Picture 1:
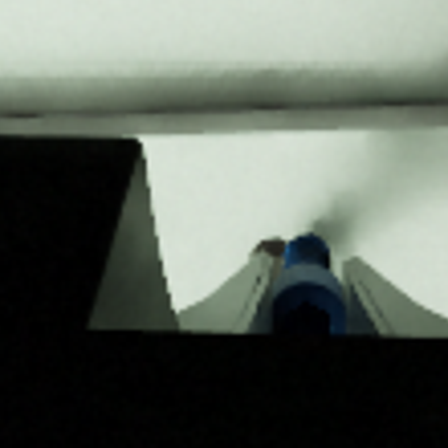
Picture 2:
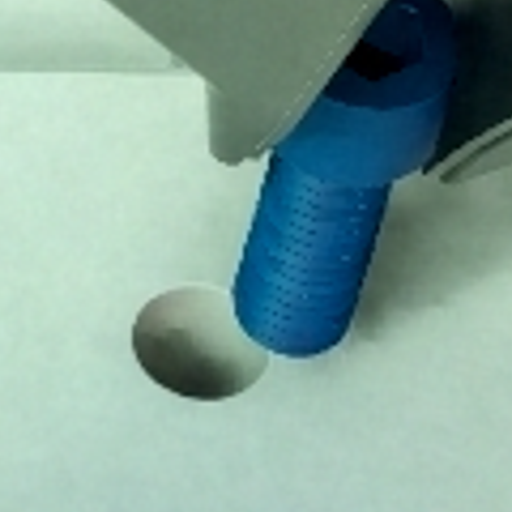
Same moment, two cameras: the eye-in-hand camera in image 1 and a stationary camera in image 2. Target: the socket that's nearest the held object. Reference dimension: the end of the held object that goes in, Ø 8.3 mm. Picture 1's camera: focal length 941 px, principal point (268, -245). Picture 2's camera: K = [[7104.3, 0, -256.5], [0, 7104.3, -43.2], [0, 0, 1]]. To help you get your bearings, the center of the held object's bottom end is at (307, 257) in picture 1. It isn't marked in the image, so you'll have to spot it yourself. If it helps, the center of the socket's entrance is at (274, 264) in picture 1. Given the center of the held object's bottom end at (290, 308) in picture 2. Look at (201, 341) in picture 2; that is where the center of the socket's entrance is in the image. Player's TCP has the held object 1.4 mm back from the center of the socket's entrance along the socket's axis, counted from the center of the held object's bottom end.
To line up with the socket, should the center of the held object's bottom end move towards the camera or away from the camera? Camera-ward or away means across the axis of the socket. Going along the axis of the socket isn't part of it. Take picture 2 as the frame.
towards
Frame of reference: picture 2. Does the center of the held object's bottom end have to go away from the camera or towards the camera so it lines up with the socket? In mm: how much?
towards, 3 mm
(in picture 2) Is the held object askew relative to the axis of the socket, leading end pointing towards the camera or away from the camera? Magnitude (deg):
towards, 4°
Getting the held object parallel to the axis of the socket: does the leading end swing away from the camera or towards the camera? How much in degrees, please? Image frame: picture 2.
away, 4°
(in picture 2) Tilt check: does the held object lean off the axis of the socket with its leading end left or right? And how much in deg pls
left, 1°
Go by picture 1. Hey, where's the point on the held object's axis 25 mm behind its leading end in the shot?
(306, 318)
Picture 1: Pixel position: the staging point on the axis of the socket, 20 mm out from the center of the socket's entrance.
(266, 321)
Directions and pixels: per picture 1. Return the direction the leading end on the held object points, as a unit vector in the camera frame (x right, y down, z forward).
[0.05, 0.16, 0.99]
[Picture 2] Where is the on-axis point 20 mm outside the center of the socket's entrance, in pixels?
(243, 163)
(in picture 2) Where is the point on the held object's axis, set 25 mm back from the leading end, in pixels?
(355, 64)
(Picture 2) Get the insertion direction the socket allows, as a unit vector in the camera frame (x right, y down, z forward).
[-0.08, 0.61, 0.79]
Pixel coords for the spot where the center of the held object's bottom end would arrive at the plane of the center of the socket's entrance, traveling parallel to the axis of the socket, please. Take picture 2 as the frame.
(287, 320)
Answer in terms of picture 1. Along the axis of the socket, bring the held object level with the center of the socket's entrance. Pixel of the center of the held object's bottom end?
(307, 253)
